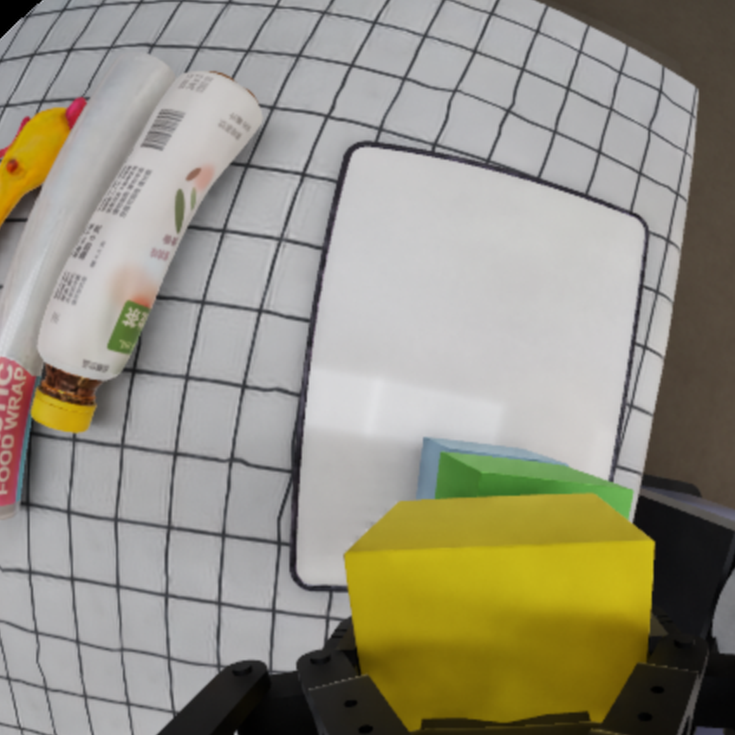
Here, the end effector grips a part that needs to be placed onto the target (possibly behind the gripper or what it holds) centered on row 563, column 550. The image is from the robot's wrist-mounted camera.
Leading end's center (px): [500, 589]
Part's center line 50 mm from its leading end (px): [503, 650]
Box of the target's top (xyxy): [458, 471, 635, 641]
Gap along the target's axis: 17 mm
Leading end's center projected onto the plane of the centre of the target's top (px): [485, 574]
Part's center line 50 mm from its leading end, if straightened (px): [559, 653]
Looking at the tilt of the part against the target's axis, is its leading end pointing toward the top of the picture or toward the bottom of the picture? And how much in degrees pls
Down, 3°
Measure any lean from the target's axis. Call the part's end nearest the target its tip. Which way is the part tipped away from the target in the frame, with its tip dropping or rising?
dropping
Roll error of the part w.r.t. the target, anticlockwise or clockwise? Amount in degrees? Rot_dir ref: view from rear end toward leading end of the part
Anticlockwise, 10°
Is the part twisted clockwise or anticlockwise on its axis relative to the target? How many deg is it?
Anticlockwise, 10°
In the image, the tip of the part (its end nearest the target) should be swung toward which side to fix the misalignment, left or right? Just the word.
left
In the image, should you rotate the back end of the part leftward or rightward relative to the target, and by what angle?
Rightward, 19°
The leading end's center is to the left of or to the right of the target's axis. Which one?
Left
